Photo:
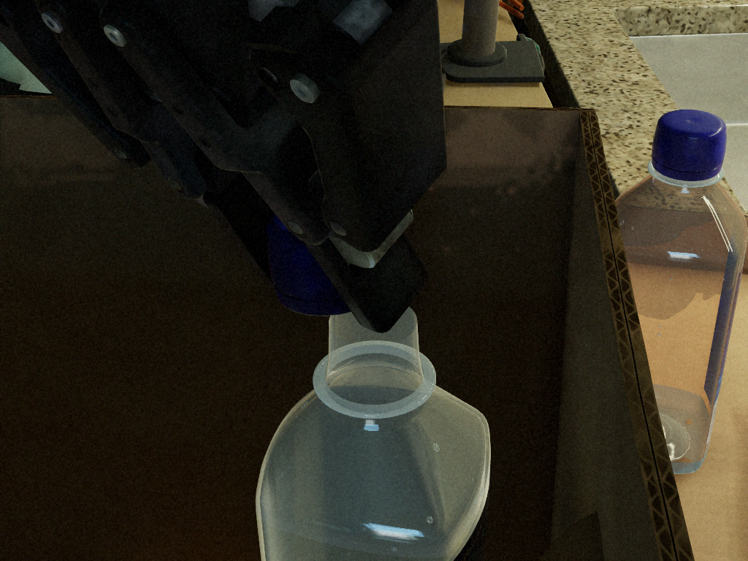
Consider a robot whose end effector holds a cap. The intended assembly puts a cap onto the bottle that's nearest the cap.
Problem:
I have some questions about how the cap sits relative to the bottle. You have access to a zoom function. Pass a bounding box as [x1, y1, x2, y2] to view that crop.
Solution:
[260, 180, 500, 420]
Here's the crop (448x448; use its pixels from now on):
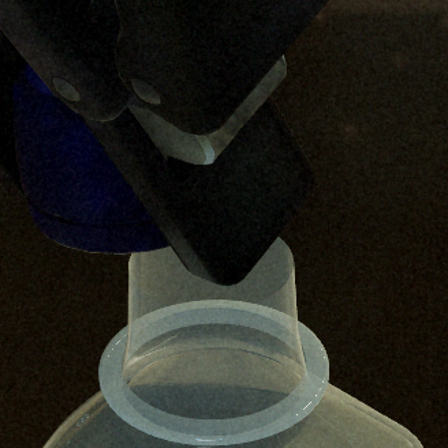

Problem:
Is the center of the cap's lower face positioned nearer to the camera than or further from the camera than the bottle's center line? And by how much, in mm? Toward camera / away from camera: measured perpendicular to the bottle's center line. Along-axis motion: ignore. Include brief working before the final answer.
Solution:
Bottom at (137, 202), bottle at (211, 262)
Gap along the axis ≈ 5.9 mm
Pushed straight on, it lands at (139, 237)
Its miss has a component of 28.1 px further from the camera
Scale that way ≈ 3.96 px/mm
Offset = 28.1 / 3.96 = 7.1 mm
=> Further, 7.1 mm

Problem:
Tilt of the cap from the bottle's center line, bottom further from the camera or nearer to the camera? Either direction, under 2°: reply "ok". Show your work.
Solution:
If it were straight, the cap would be seen about 57° from end-on
It's seen about 62° from end-on
Its tail end leans 62 - 57 = 5° further from the camera, so its bottom points nearer to the camera
=> Nearer

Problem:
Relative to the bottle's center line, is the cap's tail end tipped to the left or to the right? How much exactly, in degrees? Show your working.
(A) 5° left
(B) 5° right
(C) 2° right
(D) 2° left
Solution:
Bottom at (137, 202)
10 mm back along its center line: (128, 139)
If it were straight, that would be at (134, 141)
The difference has a component of 5.9 px to the left
At about 7.24 px/mm, that's 5.9 / 7.24 = 0.8 mm
Its tail end leans asin(0.8 / 10) = 5° that way, so its bottom points to the right
=> A

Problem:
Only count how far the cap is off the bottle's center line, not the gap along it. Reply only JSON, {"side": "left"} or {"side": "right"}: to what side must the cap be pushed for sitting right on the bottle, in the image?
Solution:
{"side": "right"}

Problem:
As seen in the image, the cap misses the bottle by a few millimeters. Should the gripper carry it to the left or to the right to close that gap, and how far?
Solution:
To the right, 10.0 mm

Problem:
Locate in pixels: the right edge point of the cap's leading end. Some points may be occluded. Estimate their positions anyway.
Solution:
(244, 190)

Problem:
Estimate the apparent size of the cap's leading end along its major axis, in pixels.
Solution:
214 px

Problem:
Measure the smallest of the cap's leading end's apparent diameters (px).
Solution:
101 px

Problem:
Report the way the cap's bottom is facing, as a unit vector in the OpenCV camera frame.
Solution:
[0.10, 0.88, 0.47]

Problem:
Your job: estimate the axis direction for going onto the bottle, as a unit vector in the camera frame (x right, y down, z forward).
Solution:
[0.02, 0.85, 0.53]

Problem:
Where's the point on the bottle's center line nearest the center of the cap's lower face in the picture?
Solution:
(210, 227)
